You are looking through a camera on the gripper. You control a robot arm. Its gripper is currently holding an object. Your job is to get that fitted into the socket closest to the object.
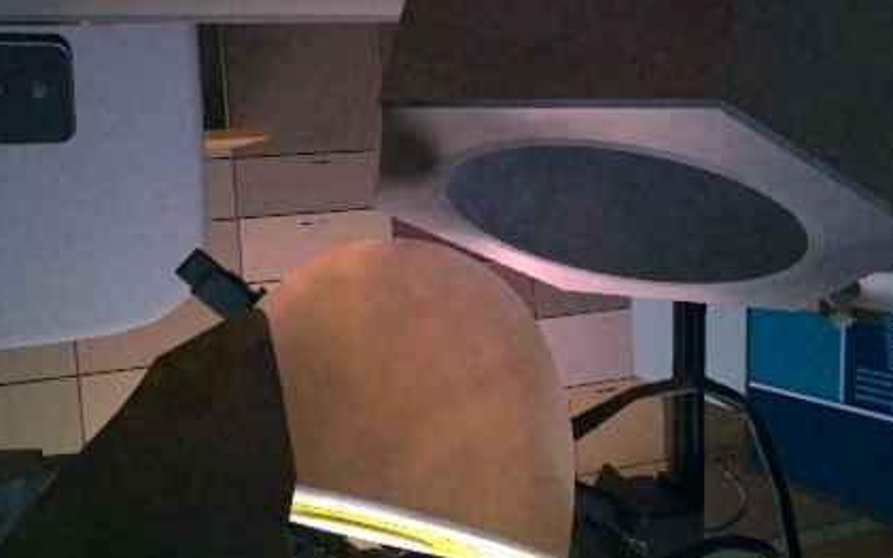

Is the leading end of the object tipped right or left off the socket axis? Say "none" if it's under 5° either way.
none
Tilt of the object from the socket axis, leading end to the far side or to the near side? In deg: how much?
far side, 4°
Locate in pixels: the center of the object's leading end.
[430, 253]
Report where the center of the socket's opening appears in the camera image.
[619, 224]
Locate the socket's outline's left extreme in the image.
[444, 188]
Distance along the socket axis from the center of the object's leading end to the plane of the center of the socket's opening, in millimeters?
8.1 mm
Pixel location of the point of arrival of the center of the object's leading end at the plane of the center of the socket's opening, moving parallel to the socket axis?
[446, 184]
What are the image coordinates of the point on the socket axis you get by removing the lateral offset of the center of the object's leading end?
[607, 294]
